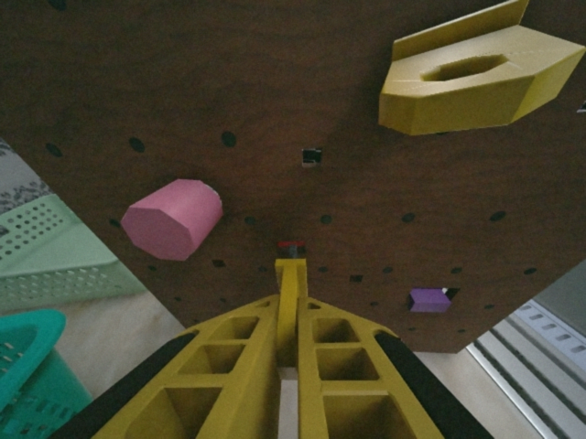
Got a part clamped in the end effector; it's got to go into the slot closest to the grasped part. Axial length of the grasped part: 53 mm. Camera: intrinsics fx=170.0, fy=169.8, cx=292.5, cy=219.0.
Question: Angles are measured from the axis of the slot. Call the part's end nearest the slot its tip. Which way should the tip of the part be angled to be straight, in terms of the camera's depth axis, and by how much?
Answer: Toward the camera, 2°
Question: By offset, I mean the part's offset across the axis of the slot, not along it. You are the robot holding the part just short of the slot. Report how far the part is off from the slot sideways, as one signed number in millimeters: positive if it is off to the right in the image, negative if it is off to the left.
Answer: +2.4 mm
